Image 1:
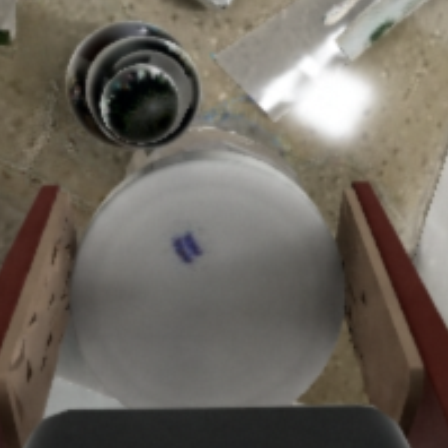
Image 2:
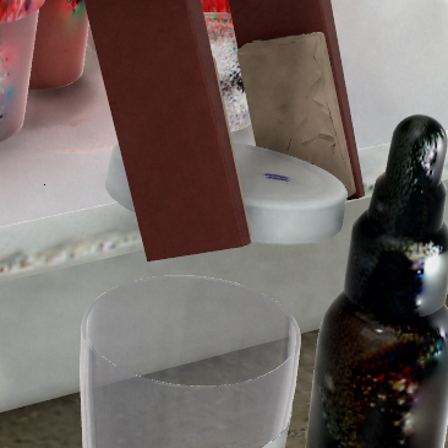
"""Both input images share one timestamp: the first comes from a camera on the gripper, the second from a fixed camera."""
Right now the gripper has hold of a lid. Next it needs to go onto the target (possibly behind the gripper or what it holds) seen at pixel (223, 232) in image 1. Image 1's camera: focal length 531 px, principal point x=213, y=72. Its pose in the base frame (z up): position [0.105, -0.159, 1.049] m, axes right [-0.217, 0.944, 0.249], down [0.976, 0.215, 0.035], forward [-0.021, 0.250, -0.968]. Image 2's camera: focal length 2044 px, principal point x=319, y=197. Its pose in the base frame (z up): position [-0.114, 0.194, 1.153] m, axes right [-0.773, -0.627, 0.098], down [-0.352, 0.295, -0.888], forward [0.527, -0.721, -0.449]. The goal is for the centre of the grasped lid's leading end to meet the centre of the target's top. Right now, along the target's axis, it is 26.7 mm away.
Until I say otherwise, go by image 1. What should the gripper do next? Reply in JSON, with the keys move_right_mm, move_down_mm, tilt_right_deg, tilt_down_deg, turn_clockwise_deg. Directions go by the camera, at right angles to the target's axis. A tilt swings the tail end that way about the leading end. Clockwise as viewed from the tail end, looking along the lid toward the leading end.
{"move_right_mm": 11.0, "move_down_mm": -0.1, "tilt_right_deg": 13, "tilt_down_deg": 0, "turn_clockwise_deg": 0}
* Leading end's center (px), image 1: x=207, y=279
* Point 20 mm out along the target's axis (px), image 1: x=247, y=261
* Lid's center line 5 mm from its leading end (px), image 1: x=207, y=289
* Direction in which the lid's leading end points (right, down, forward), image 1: [-0.02, -0.04, 1.00]
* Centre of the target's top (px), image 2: x=191, y=328
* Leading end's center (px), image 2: x=223, y=205
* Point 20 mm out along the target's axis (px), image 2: x=198, y=250
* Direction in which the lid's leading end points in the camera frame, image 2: [-0.19, 0.95, 0.25]
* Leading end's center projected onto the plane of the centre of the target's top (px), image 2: x=214, y=308
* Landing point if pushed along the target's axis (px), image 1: x=182, y=236
